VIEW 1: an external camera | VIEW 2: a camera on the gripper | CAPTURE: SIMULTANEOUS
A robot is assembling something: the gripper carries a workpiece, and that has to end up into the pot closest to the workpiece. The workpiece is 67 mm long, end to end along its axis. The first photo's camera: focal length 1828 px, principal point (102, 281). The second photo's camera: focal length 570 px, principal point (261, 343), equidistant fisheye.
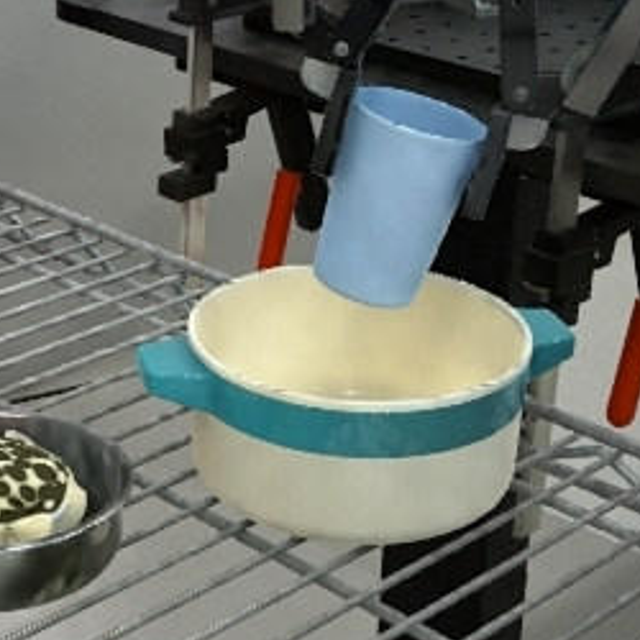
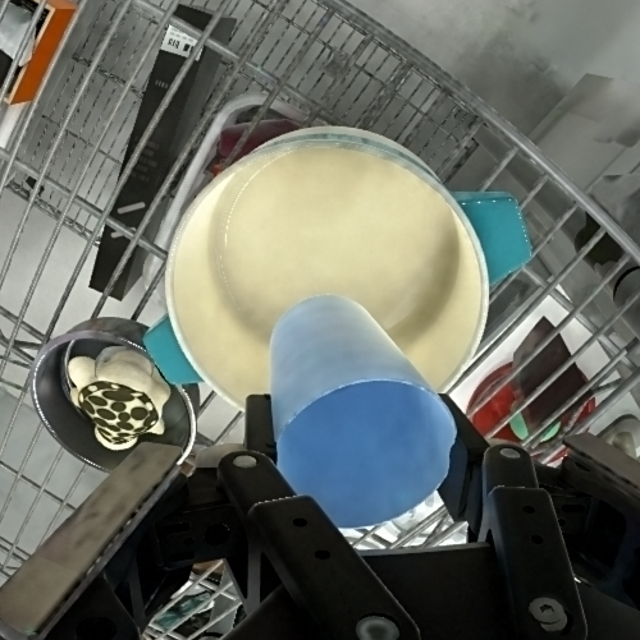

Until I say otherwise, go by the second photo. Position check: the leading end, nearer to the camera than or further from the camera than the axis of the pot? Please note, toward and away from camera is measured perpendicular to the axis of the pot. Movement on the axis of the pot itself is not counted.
further

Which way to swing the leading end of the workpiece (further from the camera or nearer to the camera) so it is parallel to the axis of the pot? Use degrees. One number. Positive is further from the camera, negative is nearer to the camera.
-5

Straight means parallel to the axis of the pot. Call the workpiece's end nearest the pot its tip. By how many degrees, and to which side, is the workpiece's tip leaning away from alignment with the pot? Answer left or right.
13 degrees, left

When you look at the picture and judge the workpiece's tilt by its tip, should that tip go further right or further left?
The tip should go further right.
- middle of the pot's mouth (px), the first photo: (358, 327)
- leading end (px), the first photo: (362, 286)
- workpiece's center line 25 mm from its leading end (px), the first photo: (384, 222)
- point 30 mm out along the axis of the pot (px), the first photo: (362, 250)
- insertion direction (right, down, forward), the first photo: [0.00, 0.92, 0.39]
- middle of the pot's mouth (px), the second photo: (324, 306)
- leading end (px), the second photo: (323, 343)
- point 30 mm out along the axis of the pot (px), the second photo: (317, 347)
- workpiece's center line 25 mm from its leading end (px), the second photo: (336, 379)
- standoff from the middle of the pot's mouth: 18 mm
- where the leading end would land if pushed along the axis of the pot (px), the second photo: (327, 318)
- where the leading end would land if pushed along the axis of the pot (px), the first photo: (360, 333)

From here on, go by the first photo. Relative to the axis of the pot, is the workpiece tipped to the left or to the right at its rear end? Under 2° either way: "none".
right

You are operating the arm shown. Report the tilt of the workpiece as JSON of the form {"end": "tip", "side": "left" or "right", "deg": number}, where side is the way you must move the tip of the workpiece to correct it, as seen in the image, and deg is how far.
{"end": "tip", "side": "right", "deg": 14}
